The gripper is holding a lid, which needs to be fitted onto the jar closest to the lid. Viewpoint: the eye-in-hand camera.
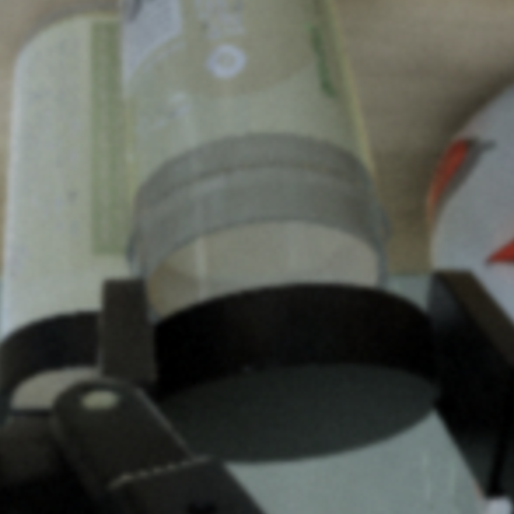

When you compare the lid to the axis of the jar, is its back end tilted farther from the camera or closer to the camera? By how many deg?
farther, 5°
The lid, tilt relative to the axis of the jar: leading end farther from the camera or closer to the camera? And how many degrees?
closer, 5°
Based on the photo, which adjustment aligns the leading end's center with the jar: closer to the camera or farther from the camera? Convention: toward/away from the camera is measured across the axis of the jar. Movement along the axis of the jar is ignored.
farther
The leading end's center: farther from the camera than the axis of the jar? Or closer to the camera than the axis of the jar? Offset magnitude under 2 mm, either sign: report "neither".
closer
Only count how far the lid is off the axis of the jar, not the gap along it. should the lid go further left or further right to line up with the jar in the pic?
further left
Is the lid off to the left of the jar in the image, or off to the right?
It's off to the right.
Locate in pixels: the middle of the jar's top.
(264, 290)
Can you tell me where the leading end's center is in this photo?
(281, 350)
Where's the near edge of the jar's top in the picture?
(254, 216)
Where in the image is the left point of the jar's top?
(136, 305)
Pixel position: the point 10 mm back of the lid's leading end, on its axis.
(287, 405)
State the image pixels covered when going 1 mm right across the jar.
5.5
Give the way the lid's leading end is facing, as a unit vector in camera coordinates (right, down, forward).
[-0.03, -0.91, 0.42]
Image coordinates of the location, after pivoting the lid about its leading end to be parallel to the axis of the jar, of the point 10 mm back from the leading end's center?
(287, 403)
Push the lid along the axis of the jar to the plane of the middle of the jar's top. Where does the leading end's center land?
(273, 277)
